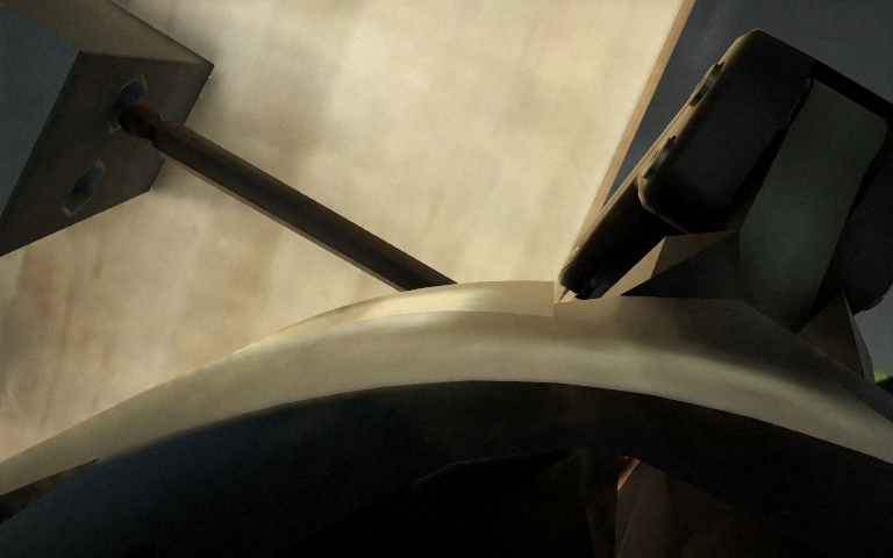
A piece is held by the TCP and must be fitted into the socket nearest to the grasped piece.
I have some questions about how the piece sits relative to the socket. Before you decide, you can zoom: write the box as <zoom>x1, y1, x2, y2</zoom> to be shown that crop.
<zoom>20, 0, 280, 260</zoom>
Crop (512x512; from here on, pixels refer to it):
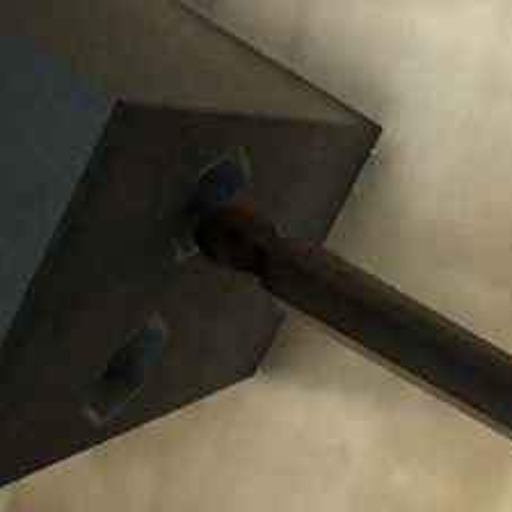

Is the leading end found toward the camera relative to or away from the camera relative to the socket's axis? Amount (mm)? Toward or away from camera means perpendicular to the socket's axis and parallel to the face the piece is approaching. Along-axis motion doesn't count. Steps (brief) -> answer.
Leading end at (208, 225), socket at (210, 203)
Gap along the axis ≈ 2.0 mm
Pushed straight in, it lands at (192, 216)
Its miss has a component of 8.9 px toward the camera
Scale that way ≈ 2.73 px/mm
Offset = 8.9 / 2.73 = 3.3 mm
Final answer: Toward, 3.3 mm

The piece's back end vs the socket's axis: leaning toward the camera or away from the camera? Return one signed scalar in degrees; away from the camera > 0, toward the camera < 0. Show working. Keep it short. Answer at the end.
If it were straight, the piece would be seen about 74° from end-on
It's seen about 70° from end-on
Its back end leans 74 - 70 = 4° toward the camera, so its leading end points away from the camera
Final answer: -4

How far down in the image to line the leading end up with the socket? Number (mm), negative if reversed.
-2.4
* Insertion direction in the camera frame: [-0.84, -0.49, -0.21]
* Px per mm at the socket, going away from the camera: 2.7
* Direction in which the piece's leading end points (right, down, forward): [-0.85, -0.50, -0.15]
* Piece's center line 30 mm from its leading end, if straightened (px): (441, 360)
